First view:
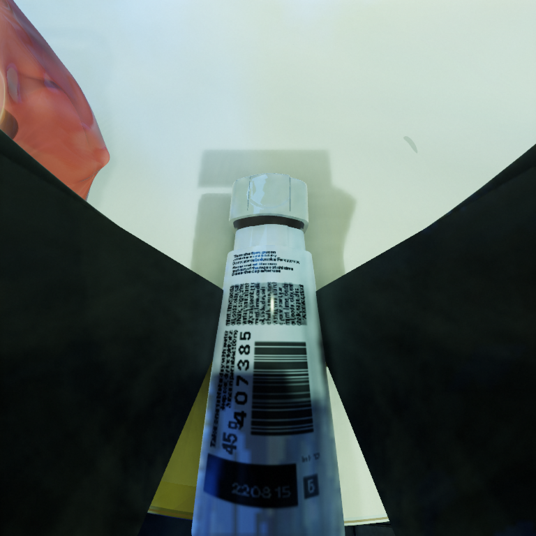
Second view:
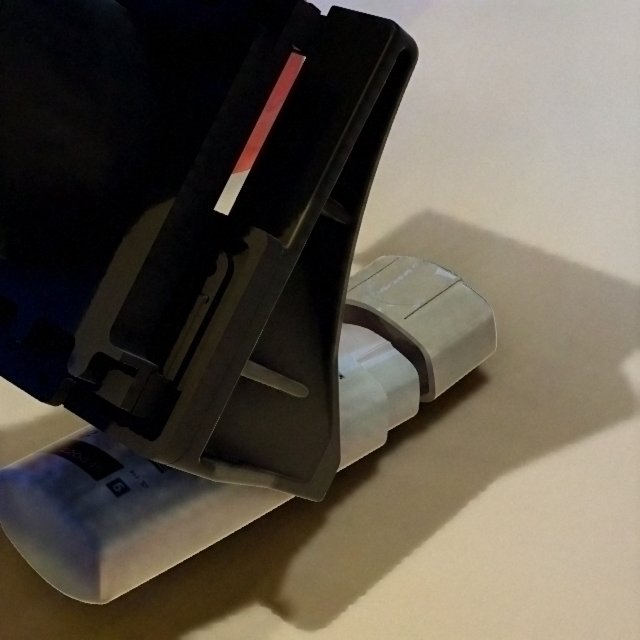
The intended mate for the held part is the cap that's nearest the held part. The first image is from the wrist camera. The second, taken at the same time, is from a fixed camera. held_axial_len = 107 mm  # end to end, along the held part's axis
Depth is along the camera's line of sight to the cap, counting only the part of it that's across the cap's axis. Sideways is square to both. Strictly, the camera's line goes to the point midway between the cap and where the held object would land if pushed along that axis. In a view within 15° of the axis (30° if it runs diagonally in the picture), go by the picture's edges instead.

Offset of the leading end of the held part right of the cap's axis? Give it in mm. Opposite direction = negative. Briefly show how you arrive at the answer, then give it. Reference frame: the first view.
Leading end at (269, 238), cap at (268, 228)
Gap along the axis ≈ 4.7 mm
Pushed straight in, it lands at (269, 231)
Its miss has a component of 1.1 px right
Scale that way ≈ 1.66 px/mm
Offset = 1.1 / 1.66 = 0.7 mm
Final answer: 0.7
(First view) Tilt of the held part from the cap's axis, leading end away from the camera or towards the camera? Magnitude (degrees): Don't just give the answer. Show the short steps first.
If it were straight, the held part would be seen about 63° from end-on
It's seen about 53° from end-on
Its tail end leans 63 - 53 = 10° towards the camera, so its leading end points away from the camera
Final answer: Away, 10°
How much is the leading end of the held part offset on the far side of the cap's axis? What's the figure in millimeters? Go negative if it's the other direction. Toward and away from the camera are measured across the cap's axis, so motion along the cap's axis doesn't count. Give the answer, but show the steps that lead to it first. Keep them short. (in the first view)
The first view: leading end at (269, 238), cap at (268, 228)
The second view: leading end at (365, 367), cap at (374, 348)
Let g be the gap along the axis, d the offset away from the first view's camera, and s the offset to the right in the first view
s ≈ 0.6 mm
In the first view it looks 5.8 mm out along the axis: 0.87 g + 0.5 d = 5.8
In the second view it looks 2.9 mm across the axis (down is positive): 0.71 d + 0.71 s = 2.9
Solving: g = 4.7 mm, d = 3.5 mm
Final answer: 3.5
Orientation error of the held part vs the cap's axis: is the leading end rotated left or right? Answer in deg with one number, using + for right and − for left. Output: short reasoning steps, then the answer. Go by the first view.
Leading end at (269, 238)
50 mm back along its center line: (269, 325)
If it were straight, that would be at (267, 326)
The difference has a component of 1.6 px right
At about 2.03 px/mm, that's 1.6 / 2.03 = 0.8 mm
Its tail end leans asin(0.8 / 50) = 1° that way, so its leading end points left
Final answer: -1
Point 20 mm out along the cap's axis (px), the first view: (268, 260)
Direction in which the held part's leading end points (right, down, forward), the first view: [0.01, -0.89, 0.45]
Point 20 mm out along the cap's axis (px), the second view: (323, 385)
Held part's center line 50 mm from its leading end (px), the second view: (230, 439)
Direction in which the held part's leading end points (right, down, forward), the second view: [0.71, -0.34, 0.62]
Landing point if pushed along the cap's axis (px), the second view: (377, 359)
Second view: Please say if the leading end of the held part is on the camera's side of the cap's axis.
No
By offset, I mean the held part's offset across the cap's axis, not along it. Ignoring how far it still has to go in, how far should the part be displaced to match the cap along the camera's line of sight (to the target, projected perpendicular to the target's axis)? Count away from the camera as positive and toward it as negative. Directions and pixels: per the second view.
-2.1 mm
